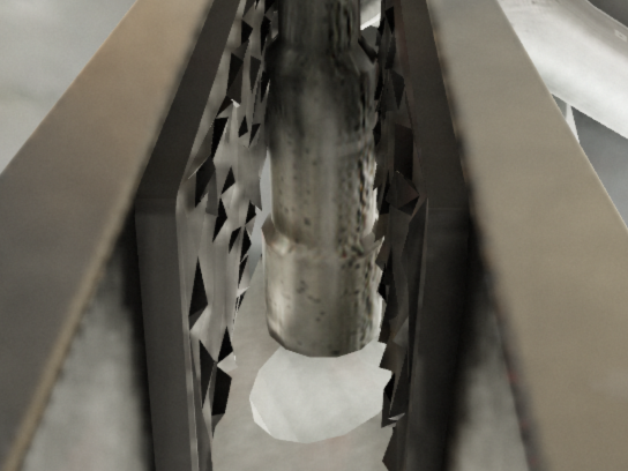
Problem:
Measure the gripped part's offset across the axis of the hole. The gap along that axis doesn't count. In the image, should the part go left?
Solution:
Yes

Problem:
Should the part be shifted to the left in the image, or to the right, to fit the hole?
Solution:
It should be shifted to the left.

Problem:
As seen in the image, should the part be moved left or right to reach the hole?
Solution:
Left

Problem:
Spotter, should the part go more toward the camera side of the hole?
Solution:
Yes

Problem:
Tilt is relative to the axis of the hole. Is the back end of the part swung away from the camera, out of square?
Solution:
No

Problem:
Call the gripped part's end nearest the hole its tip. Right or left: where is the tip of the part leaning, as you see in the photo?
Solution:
left

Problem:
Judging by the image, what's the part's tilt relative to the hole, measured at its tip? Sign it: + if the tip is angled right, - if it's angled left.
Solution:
-18.1°

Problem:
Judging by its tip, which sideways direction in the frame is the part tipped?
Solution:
Left
